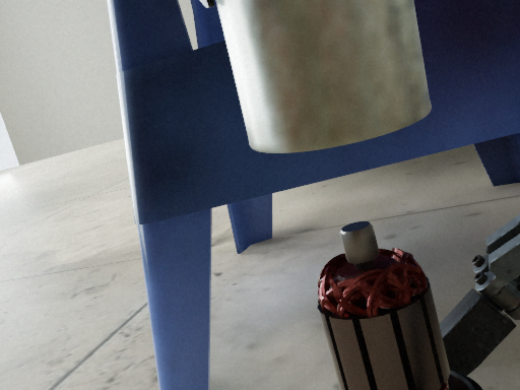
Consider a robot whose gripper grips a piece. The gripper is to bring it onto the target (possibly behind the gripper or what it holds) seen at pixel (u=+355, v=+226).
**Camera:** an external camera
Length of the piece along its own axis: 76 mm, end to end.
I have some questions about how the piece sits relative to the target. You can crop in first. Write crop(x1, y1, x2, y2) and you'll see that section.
crop(190, 0, 480, 290)
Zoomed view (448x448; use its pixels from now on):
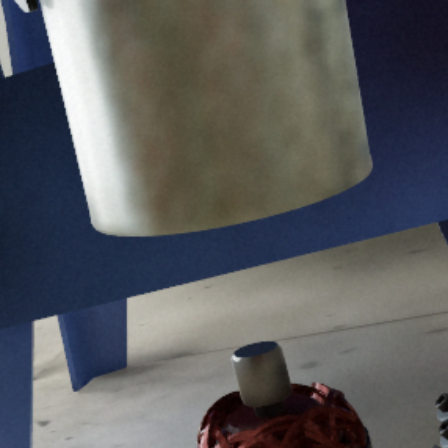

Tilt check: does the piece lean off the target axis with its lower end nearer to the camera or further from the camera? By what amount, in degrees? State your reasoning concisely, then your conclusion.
If it were straight, the piece would be seen about 83° from end-on
It's seen about 79° from end-on
Its rear end leans 83 - 79 = 4° nearer to the camera, so its lower end points further from the camera
Answer: further, 4°

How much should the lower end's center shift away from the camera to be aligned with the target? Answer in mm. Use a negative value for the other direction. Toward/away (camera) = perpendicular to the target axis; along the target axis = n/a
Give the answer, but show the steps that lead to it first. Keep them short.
Lower end at [228, 193], target at [255, 349]
Gap along the axis ≈ 35.7 mm
Pushed straight on, it lands at [268, 351]
Its miss has a component of 5.6 px nearer to the camera
Scale that way ≈ 1.3 px/mm
Offset = 5.6 / 1.3 = 4.3 mm
Answer: +4.3

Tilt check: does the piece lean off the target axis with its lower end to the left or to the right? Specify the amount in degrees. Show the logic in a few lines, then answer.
Lower end at [228, 193]
30 mm back along its center line: [200, 49]
If it were straight, that would be at [192, 51]
The difference has a component of 7.5 px to the right
At about 4.99 px/mm, that's 7.5 / 4.99 = 1.5 mm
Its rear end leans asin(1.5 / 30) = 3° that way, so its lower end points to the left
Answer: left, 3°
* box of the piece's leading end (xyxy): [92, 156, 373, 237]
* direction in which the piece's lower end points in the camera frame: [0.23, 0.93, 0.28]
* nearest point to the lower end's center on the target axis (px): [215, 194]
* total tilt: 5°
